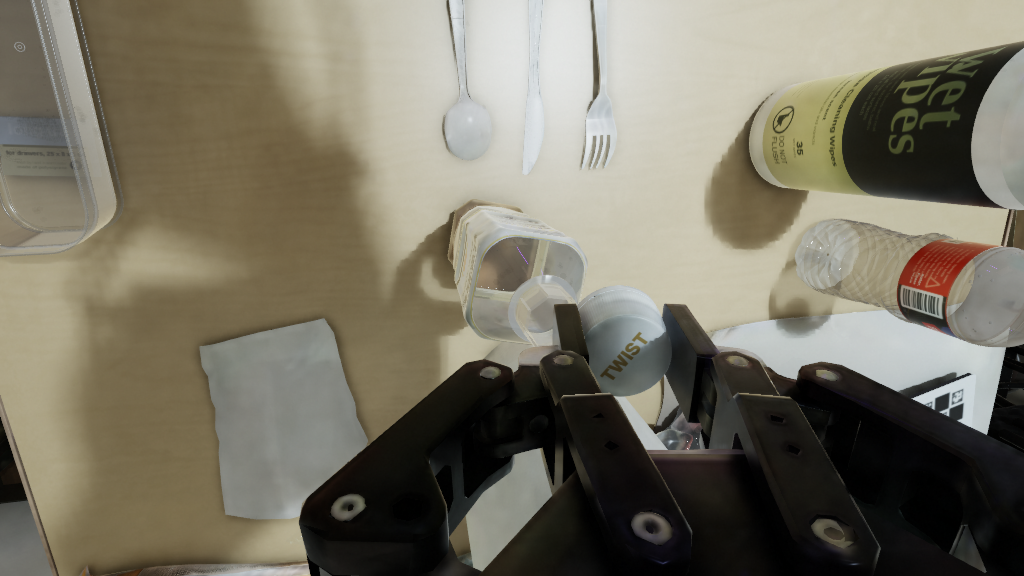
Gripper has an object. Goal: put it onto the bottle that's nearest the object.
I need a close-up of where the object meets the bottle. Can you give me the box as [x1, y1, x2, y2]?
[450, 220, 690, 460]
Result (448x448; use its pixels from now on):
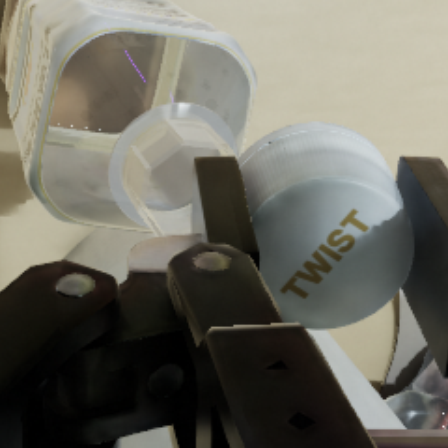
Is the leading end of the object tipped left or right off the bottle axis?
Right
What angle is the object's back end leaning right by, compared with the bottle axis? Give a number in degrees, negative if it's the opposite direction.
-11
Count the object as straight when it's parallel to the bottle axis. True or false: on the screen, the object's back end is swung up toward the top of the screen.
False
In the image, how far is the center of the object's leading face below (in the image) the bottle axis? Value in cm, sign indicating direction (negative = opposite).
-1.00
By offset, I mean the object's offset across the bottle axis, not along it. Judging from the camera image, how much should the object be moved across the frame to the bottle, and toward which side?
12.0 mm toward the left
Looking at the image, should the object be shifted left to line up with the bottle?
Yes
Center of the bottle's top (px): (195, 195)
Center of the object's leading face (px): (305, 199)
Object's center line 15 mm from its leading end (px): (320, 237)
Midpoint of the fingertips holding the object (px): (310, 206)
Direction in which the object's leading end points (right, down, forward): [0.02, -0.36, 0.93]
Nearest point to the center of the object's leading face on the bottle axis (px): (241, 254)
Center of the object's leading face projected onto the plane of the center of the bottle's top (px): (250, 149)
